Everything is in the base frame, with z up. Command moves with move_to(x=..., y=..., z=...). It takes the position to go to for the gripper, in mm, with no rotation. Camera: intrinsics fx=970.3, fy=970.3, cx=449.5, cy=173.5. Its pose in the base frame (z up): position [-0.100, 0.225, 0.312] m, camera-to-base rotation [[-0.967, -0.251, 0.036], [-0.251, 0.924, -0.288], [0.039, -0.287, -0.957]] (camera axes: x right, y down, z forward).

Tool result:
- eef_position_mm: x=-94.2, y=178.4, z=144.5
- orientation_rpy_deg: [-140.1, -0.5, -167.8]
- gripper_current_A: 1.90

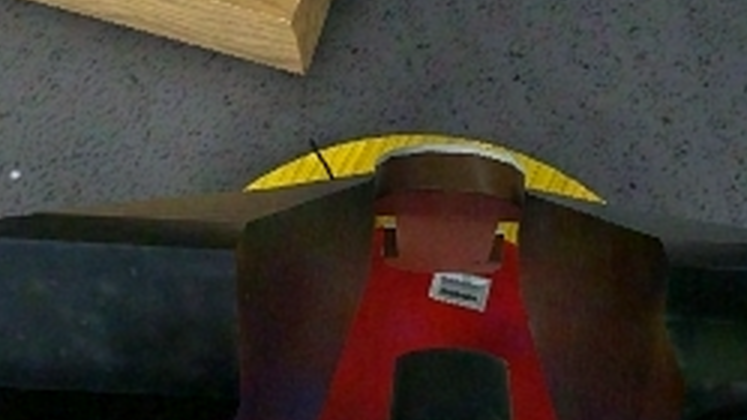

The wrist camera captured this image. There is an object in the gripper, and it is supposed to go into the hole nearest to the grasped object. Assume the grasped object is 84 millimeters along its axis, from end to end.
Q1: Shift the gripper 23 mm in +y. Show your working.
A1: Now at x=-94.2, y=178.4, z=144.5
Move by x=0.0, y=23.0, z=0.0
x: -94.2 + 0.0 = -94.2
y: 178.4 + 23.0 = 201.4
z: 144.5 + 0.0 = 144.5
So: move_to(x=-94.2, y=201.4, z=144.5)
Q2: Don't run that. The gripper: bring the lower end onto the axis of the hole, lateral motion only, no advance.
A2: move_to(x=-99.9, y=180.7, z=144.5)
